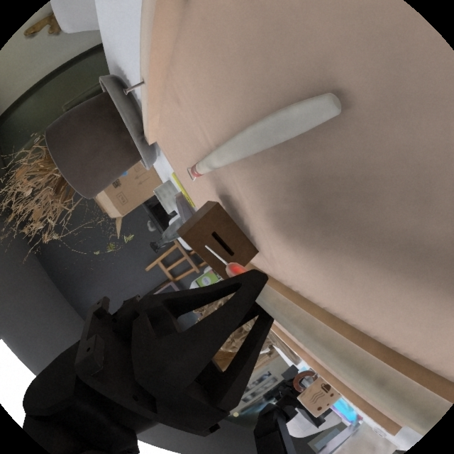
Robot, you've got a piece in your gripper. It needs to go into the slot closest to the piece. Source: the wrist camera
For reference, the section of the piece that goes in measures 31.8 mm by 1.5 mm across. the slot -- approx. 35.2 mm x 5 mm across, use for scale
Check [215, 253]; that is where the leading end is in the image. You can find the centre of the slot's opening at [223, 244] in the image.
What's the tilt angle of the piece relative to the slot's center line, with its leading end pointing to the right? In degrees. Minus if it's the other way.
0.3

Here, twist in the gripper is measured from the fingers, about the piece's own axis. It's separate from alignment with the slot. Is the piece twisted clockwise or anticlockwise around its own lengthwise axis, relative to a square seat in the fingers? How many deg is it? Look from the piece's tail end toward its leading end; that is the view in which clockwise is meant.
anticlockwise, 17.2°

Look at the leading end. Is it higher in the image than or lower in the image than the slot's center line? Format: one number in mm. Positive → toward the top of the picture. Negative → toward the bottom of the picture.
-9.0

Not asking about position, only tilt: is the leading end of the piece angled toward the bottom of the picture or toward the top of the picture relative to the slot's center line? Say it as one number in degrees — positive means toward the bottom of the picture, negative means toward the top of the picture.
0.2

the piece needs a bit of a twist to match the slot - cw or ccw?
cw

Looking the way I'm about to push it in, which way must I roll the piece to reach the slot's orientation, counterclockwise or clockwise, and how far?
Clockwise, 6.0°.

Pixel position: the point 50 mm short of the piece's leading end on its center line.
[235, 271]

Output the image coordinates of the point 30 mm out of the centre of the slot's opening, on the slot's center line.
[235, 252]

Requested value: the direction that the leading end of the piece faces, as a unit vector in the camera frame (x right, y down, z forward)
[-0.37, -0.16, 0.91]

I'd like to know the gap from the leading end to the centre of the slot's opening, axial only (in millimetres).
0.8 mm

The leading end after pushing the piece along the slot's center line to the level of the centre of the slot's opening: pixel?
[215, 253]

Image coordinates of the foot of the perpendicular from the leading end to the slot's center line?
[223, 244]
